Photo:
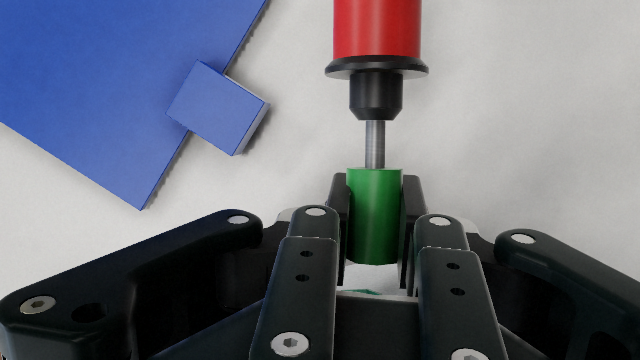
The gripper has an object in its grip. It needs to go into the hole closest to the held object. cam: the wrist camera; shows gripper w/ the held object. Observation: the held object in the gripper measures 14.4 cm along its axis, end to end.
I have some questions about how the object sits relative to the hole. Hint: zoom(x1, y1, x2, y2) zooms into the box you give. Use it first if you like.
zoom(210, 60, 510, 360)
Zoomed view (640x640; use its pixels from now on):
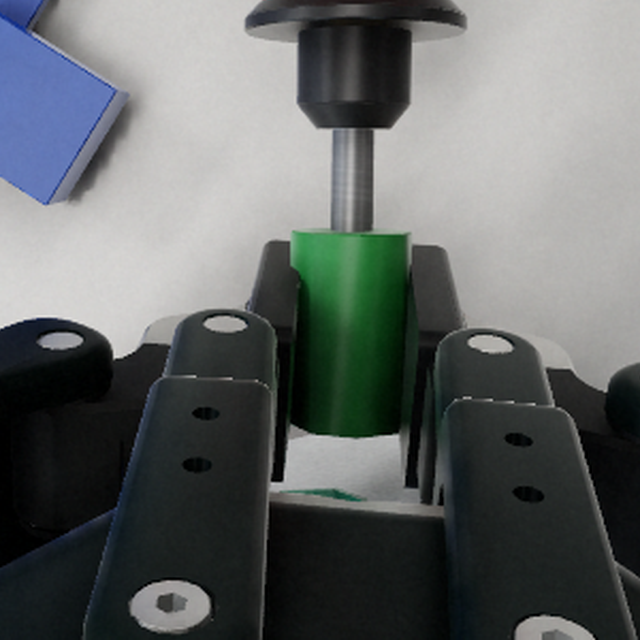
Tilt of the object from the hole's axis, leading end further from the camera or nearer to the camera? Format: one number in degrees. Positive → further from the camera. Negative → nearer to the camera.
1
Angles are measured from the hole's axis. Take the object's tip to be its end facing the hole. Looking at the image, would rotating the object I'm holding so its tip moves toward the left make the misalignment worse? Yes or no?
Yes
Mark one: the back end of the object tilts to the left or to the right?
right
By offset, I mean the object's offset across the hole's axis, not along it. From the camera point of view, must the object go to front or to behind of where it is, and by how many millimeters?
To front, 3.1 mm
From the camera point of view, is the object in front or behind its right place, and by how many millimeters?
Behind, 3.1 mm
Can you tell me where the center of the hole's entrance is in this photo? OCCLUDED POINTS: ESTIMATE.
(286, 512)
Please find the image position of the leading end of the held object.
(348, 424)
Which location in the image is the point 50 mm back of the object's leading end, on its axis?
(354, 74)
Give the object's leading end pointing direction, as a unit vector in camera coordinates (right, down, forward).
[-0.01, 1.00, 0.08]
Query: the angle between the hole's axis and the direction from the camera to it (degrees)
74°
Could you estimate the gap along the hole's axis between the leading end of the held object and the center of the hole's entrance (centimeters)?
1.05 cm
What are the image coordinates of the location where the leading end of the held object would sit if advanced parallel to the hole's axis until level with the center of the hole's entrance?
(359, 495)
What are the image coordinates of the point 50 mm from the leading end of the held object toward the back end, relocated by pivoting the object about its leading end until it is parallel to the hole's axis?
(295, 79)
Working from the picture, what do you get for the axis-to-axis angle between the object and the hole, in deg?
9°
